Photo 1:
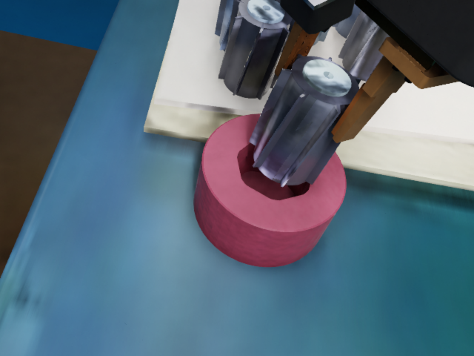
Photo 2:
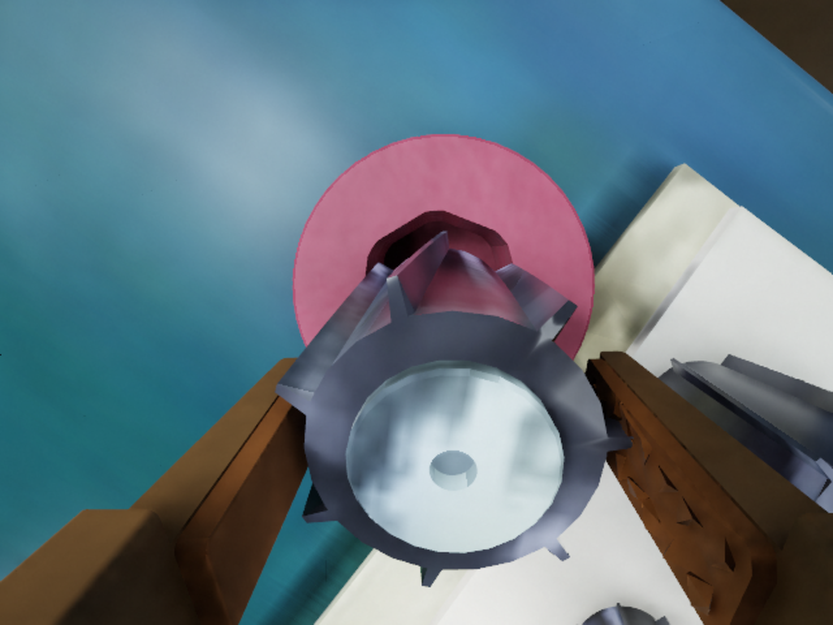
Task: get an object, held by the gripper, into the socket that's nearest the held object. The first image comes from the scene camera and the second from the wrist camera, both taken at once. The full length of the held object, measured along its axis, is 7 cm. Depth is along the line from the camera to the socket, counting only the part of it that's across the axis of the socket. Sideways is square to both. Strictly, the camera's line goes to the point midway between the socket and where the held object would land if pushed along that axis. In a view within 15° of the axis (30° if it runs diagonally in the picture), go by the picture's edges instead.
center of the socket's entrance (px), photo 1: [275, 167]
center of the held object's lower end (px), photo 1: [282, 161]
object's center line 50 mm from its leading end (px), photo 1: [313, 102]
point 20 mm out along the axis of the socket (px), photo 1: [283, 147]
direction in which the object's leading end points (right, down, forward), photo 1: [-0.28, 0.63, 0.72]
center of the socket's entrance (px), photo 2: [439, 294]
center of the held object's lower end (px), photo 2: [443, 313]
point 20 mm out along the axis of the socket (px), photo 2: [440, 302]
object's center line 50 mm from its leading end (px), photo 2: [448, 392]
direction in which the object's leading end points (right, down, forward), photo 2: [0.05, -0.28, 0.96]
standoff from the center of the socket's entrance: 2.5 mm
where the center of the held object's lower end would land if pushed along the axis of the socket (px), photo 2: [442, 312]
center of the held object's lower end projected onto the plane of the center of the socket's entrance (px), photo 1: [281, 163]
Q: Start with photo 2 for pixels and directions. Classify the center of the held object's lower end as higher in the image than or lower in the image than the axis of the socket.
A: lower
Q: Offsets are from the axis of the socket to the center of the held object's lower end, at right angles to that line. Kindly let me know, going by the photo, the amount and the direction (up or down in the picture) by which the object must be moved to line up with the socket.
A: Up, 5.6 mm
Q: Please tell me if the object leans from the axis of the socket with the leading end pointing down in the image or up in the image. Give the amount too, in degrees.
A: up, 7°
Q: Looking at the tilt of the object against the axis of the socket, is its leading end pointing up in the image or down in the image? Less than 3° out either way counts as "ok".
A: up
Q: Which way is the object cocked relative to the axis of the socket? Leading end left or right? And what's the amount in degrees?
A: 0°
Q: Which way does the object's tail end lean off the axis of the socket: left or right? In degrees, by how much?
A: 0°
